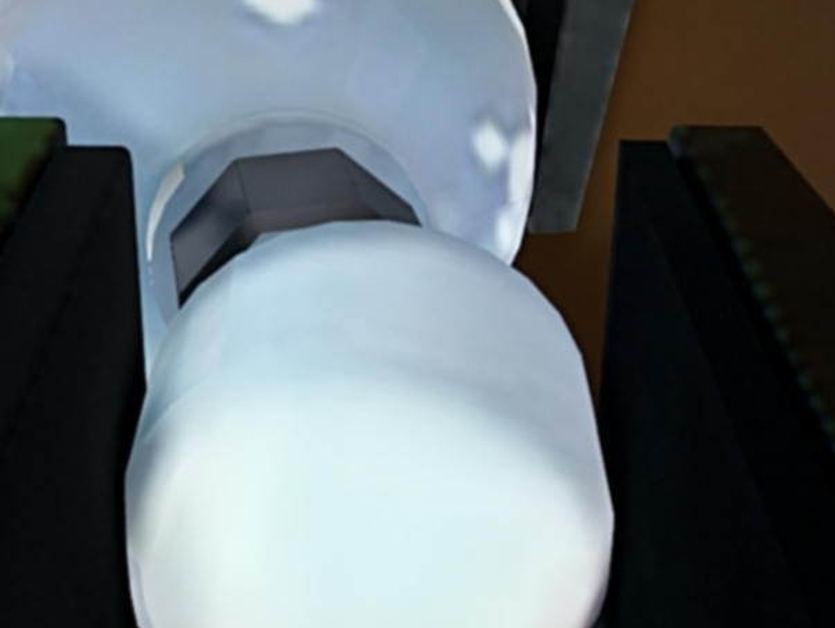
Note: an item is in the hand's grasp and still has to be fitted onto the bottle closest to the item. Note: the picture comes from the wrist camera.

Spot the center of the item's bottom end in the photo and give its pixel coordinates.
(369, 423)

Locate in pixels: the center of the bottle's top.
(316, 329)

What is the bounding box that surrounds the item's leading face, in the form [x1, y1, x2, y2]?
[147, 221, 590, 599]

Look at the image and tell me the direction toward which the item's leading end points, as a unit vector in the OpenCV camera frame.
[-0.01, -0.51, 0.86]

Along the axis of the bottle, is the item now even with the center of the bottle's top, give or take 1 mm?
no

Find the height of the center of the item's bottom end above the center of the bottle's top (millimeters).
20 mm

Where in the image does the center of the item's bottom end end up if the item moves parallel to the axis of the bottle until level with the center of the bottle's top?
(311, 258)

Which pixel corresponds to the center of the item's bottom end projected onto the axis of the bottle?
(373, 504)

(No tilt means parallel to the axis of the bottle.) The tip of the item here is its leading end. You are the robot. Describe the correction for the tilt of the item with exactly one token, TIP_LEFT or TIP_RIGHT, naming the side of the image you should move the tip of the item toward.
TIP_LEFT

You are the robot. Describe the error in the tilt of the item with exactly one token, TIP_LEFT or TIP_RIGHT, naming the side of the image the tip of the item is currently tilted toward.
TIP_RIGHT

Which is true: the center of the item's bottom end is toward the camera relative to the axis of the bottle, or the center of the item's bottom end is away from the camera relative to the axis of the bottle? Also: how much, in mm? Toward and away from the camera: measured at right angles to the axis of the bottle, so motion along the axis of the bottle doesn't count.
toward, 5 mm

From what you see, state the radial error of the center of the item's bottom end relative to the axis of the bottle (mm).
5 mm
